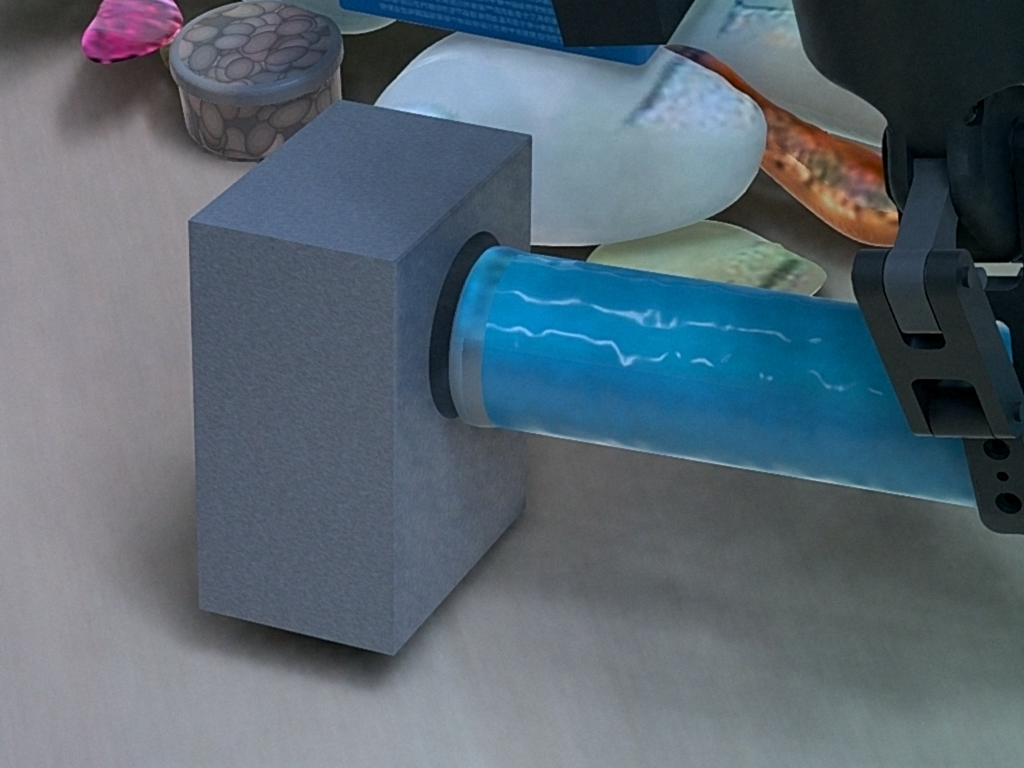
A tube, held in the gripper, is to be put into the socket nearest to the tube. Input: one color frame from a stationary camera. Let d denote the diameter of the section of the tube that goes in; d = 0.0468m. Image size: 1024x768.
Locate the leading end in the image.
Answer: (478, 334)
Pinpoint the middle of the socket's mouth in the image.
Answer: (468, 325)
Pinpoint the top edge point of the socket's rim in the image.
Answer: (487, 231)
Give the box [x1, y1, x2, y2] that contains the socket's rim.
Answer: [428, 231, 506, 418]
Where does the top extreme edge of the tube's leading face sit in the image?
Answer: (493, 245)
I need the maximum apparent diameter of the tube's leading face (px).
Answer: 179
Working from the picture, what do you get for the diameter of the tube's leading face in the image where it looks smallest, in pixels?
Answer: 59
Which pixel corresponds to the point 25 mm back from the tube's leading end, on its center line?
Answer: (570, 349)
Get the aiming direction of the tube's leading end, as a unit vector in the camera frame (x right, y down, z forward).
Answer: [-0.94, -0.15, 0.32]
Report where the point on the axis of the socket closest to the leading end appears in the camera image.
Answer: (478, 327)
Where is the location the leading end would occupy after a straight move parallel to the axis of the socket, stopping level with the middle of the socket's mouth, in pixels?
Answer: (468, 332)
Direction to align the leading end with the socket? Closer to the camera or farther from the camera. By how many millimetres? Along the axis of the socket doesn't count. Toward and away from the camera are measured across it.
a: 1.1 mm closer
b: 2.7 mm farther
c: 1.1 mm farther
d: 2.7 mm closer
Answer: a
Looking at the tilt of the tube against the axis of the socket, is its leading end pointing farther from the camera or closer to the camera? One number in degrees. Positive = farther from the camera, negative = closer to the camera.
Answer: -2
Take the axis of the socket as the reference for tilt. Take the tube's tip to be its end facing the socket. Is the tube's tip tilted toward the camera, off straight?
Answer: Yes.
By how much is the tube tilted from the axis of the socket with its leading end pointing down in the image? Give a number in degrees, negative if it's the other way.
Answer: 2
